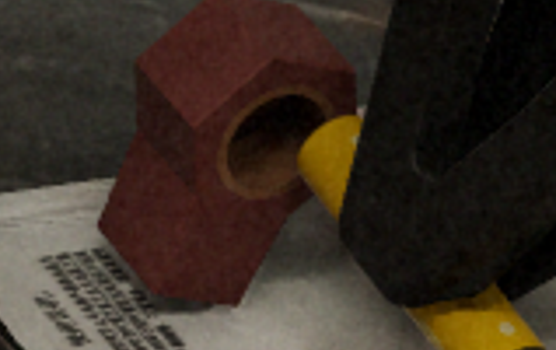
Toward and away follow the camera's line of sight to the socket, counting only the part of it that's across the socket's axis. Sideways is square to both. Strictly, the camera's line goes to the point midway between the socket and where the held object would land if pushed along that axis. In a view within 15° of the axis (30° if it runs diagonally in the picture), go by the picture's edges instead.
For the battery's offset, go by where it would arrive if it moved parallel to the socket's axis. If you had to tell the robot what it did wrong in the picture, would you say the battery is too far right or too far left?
I'd say it's too far right.
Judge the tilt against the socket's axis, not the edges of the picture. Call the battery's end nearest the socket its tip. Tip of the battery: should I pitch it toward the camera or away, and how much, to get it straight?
Away, 10.9°
